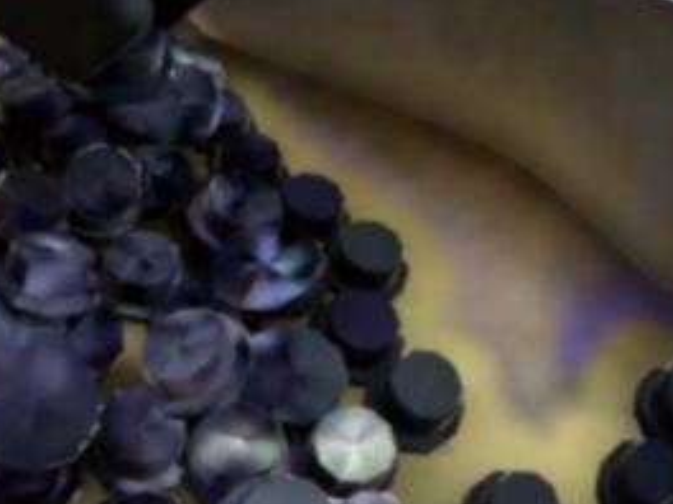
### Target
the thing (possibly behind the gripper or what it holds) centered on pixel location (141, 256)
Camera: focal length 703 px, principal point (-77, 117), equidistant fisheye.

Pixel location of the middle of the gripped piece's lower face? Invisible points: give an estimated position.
(115, 66)
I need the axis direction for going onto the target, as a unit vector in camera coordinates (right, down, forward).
[0.16, 0.80, 0.58]
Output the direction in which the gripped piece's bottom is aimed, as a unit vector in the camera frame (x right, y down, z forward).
[0.08, 0.74, 0.67]
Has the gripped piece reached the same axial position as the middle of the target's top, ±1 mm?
No
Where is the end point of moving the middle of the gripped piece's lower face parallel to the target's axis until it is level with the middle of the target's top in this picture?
(113, 206)
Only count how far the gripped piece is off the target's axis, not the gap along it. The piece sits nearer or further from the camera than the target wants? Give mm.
Further, 8.5 mm.
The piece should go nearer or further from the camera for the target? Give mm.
Nearer, 8.5 mm.
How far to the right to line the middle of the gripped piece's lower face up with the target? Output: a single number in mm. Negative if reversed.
3.9
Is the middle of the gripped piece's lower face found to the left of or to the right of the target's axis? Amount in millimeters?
3.9 mm left
